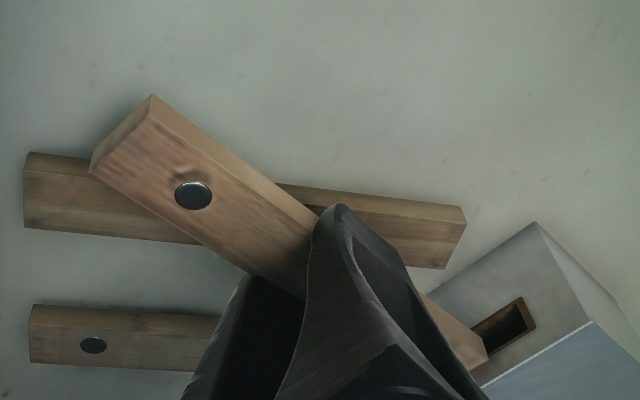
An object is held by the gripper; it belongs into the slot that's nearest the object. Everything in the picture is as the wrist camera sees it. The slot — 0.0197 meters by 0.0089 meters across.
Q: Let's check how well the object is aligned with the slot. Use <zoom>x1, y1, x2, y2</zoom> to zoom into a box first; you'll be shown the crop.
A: <zoom>340, 150, 590, 400</zoom>
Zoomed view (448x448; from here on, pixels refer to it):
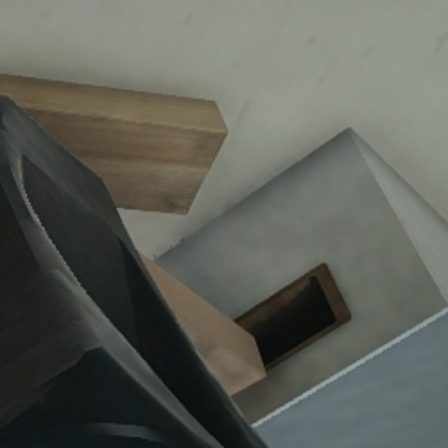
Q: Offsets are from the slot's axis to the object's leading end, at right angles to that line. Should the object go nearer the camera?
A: Yes
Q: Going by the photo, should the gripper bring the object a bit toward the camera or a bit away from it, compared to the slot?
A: A bit toward the camera, 3.0 mm.
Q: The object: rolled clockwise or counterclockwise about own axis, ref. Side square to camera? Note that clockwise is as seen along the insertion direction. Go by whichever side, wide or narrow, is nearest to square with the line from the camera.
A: clockwise
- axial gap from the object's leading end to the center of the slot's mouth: 0.7 mm
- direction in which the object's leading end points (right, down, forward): [0.68, 0.51, 0.53]
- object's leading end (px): (211, 384)
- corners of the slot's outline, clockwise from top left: (208, 342), (315, 274), (337, 321), (225, 390)
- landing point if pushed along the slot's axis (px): (214, 385)
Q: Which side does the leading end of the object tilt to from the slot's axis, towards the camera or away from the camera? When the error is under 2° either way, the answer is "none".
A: none
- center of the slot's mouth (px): (270, 332)
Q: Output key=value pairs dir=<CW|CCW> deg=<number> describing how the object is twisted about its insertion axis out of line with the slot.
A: dir=CW deg=3
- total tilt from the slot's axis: 0°
